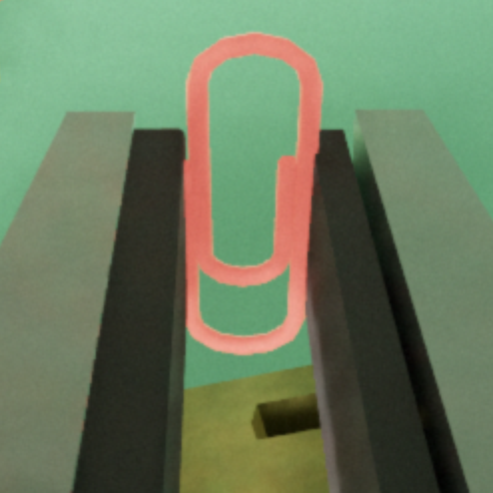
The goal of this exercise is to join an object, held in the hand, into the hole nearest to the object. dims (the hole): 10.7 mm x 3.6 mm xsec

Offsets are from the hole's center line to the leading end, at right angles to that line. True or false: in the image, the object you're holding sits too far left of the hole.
True
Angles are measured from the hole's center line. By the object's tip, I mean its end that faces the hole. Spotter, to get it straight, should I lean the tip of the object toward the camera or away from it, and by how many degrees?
Toward the camera, 19°
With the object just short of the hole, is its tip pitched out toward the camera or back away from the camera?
Back away from the camera
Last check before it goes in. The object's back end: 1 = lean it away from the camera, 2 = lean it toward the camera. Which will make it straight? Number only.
1
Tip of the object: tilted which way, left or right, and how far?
11° to the left
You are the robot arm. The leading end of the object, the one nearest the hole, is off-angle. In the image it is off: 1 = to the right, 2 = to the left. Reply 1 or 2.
2
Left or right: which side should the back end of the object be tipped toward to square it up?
Left
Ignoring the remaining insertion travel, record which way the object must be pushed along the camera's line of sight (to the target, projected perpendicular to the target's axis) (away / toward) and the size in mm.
Toward, 0.7 mm
